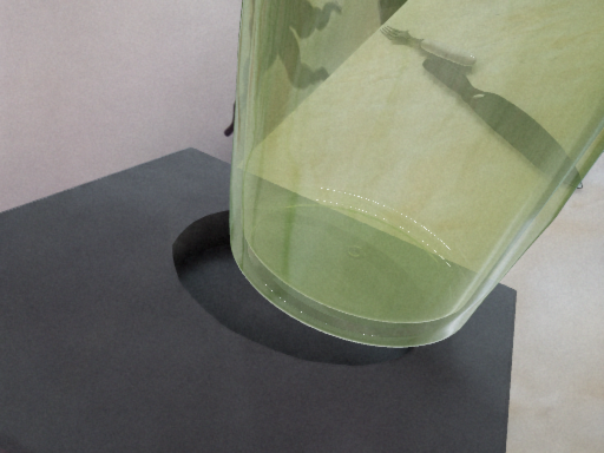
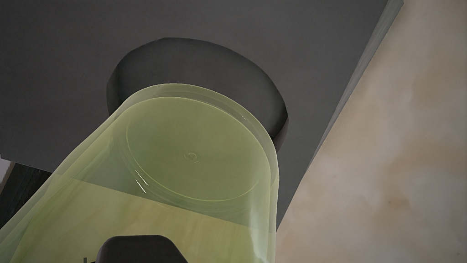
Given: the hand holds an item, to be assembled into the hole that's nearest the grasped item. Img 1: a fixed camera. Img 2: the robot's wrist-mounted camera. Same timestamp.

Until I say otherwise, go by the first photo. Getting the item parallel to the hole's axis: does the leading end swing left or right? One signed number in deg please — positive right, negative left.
-0.6

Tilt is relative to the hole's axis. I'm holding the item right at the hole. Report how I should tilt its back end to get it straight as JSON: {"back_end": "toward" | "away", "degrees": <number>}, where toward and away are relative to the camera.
{"back_end": "away", "degrees": 4.4}

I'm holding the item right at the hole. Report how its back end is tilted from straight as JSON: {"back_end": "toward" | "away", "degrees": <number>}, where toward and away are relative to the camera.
{"back_end": "toward", "degrees": 4.4}
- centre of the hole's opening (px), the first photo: [304, 272]
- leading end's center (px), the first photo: [350, 261]
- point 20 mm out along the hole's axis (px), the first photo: [327, 204]
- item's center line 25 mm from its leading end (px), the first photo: [382, 175]
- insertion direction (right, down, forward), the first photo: [-0.28, 0.86, 0.43]
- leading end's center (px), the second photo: [194, 150]
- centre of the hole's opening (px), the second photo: [195, 117]
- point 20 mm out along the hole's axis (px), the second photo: [182, 155]
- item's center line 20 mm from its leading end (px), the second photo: [177, 190]
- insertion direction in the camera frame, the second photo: [0.16, -0.66, 0.73]
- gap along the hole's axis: 6.8 mm
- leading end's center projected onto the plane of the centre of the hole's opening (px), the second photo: [198, 137]
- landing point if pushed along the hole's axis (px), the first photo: [342, 283]

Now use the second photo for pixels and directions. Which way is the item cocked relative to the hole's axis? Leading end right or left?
right
